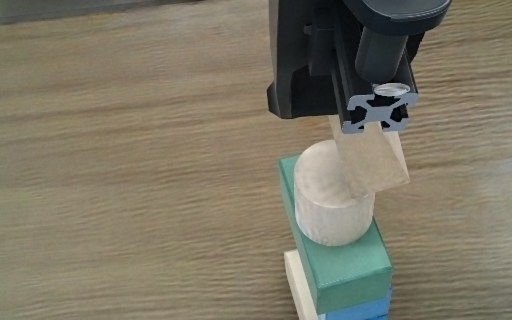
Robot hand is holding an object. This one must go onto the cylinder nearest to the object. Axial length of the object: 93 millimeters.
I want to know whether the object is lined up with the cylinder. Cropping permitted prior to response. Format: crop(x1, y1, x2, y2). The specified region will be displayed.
crop(230, 10, 480, 260)
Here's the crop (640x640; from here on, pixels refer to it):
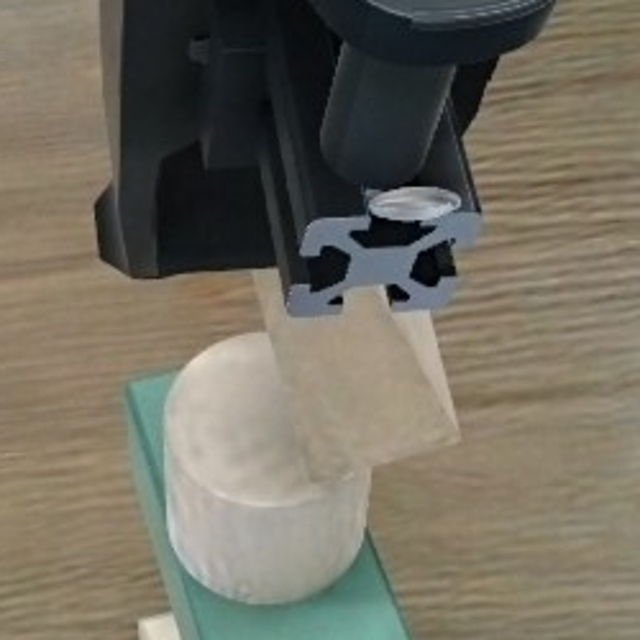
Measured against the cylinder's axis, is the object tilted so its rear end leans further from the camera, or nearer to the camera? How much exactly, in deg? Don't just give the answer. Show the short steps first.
Leading end at x=361, y=378
10 mm back along its center line: x=346, y=344
If it were straight, that would be at x=366, y=336
The difference has a component of 7.6 px nearer to the camera
At about 6.28 px/mm, that's 7.6 / 6.28 = 1.2 mm
Its rear end leans asin(1.2 / 10) = 7° that way, so its leading end points further from the camera
Answer: 7° nearer
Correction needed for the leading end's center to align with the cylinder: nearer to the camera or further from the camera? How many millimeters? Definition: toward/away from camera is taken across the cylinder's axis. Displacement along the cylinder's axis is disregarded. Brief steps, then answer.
Leading end at x=361, y=378, cylinder at x=269, y=413
Gap along the axis ≈ 5.9 mm
Pushed straight on, it lands at x=358, y=402
Its miss has a component of 17.9 px further from the camera
Scale that way ≈ 6.07 px/mm
Offset = 17.9 / 6.07 = 2.9 mm
Answer: 2.9 mm nearer
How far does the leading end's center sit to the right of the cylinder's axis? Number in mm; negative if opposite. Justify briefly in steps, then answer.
Leading end at x=361, y=378, cylinder at x=269, y=413
Gap along the axis ≈ 5.9 mm
Pushed straight on, it lands at x=358, y=402
Its miss has a component of 87.6 px to the right
Scale that way ≈ 7.3 px/mm
Offset = 87.6 / 7.3 = 12.0 mm
Answer: 12.0
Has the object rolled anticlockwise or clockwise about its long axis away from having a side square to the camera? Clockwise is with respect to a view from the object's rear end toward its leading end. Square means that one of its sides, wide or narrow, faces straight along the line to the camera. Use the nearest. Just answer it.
clockwise
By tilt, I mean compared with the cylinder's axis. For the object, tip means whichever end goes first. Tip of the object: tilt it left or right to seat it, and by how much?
Left by 14°
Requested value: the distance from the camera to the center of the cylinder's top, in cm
21.5 cm
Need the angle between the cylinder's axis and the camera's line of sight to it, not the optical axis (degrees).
32
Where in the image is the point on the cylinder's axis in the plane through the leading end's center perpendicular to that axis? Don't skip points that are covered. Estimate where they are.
x=270, y=389
